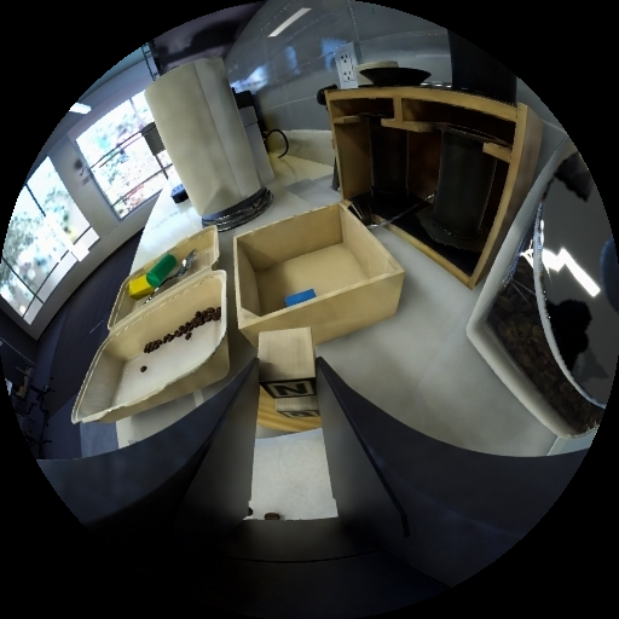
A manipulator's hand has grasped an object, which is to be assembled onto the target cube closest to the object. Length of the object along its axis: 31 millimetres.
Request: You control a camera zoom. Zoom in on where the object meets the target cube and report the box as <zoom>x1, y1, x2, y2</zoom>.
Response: <zoom>250, 320, 380, 450</zoom>
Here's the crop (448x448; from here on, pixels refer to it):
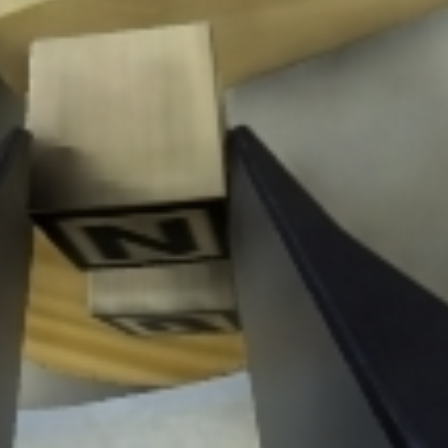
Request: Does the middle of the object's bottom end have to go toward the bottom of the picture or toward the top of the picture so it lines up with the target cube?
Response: down
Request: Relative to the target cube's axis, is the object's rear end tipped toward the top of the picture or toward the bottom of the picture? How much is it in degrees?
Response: 4 degrees up
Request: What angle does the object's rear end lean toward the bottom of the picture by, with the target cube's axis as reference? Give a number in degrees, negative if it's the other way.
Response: -4
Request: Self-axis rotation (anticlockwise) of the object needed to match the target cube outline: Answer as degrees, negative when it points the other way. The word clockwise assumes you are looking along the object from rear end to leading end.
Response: -3
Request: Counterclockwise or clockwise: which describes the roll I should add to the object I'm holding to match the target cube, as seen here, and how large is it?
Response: Clockwise, 3°.
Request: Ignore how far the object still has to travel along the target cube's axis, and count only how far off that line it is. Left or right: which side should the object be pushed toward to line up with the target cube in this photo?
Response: left
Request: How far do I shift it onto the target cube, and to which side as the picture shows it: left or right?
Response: 2.4 mm to the left
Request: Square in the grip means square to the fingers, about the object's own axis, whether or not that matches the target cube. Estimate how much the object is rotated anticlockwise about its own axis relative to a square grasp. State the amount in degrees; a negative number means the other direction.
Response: +1
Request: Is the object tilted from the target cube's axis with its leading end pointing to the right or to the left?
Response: left
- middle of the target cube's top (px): (158, 242)
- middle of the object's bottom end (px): (154, 190)
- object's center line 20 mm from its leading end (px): (135, 143)
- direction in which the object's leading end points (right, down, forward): [0.09, 0.63, 0.77]
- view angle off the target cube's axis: 20 degrees
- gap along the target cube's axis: 13.3 mm
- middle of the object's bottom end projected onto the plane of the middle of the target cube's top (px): (171, 210)
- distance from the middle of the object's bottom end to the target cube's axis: 6.8 mm
